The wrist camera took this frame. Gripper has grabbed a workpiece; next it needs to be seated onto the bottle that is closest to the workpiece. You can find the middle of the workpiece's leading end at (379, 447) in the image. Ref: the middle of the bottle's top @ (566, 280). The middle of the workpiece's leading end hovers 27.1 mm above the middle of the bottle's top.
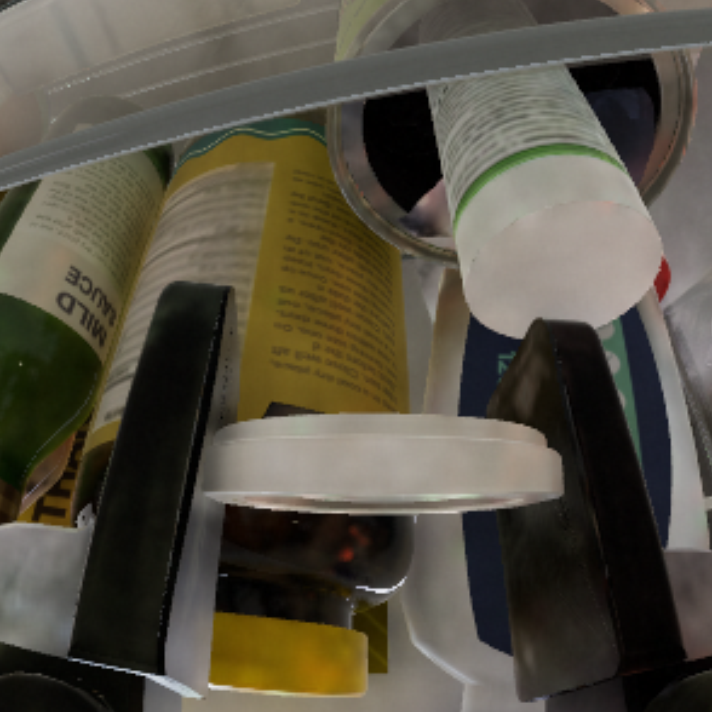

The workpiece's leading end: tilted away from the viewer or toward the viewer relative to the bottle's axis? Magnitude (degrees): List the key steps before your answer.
If it were straight, the workpiece would be seen about 65° from end-on
It's seen about 81° from end-on
Its back end leans 81 - 65 = 16° away from the viewer, so its leading end points toward the viewer
=> Toward, 16°

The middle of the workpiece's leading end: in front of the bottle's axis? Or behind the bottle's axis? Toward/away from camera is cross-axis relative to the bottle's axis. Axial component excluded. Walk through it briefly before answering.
Leading end at (379, 447), bottle at (566, 280)
Gap along the axis ≈ 27.1 mm
Pushed straight on, it lands at (375, 247)
Its miss has a component of 68.2 px toward the viewer
Scale that way ≈ 5.17 px/mm
Offset = 68.2 / 5.17 = 13.2 mm
=> In front

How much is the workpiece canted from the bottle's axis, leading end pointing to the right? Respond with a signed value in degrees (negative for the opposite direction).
5
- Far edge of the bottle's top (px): (566, 339)
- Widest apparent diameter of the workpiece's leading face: 332 px
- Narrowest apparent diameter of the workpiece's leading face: 56 px
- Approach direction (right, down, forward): [-0.01, -0.71, 0.70]
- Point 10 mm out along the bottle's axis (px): (584, 337)
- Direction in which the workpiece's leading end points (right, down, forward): [0.01, -0.88, 0.48]
